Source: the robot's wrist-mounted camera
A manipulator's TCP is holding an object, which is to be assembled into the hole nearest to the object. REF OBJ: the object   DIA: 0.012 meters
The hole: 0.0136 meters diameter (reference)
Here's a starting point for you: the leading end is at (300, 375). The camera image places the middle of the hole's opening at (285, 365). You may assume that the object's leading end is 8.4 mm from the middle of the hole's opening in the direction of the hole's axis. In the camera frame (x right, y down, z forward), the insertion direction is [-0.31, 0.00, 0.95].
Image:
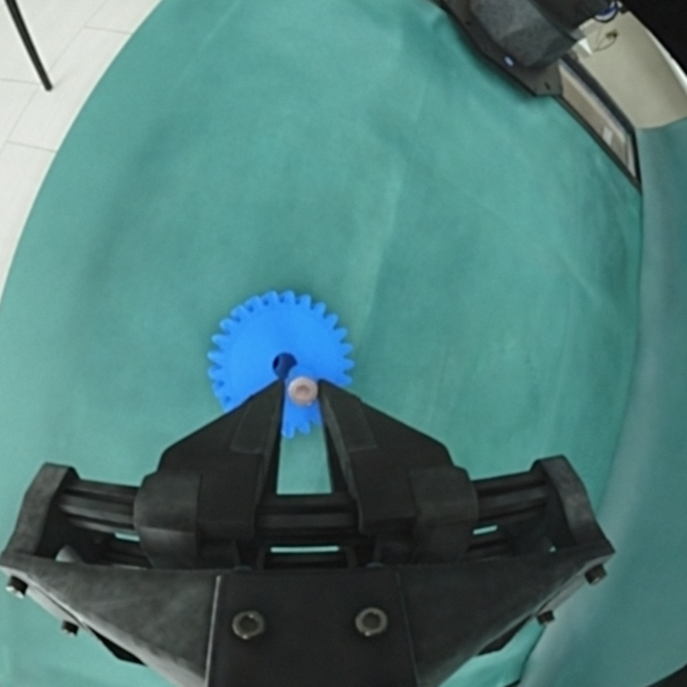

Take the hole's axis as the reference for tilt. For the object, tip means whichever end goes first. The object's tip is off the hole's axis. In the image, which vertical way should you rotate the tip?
Down
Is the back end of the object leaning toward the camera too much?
Yes
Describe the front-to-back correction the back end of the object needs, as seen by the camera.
Leaning away from the camera
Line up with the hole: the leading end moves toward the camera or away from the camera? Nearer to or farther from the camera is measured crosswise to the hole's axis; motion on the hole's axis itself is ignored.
toward
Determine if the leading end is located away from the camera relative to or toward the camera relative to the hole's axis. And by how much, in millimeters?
away, 7.1 mm
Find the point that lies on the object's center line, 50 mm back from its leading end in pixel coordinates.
(303, 391)
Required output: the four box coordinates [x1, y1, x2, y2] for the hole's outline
[273, 353, 297, 378]
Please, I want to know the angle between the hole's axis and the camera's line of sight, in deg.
15 degrees
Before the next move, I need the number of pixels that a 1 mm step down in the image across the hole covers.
1.9
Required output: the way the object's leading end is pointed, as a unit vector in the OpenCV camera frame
[-0.06, -0.02, 1.00]
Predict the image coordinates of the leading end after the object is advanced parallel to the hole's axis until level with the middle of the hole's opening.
(295, 374)
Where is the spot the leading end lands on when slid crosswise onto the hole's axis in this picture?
(289, 366)
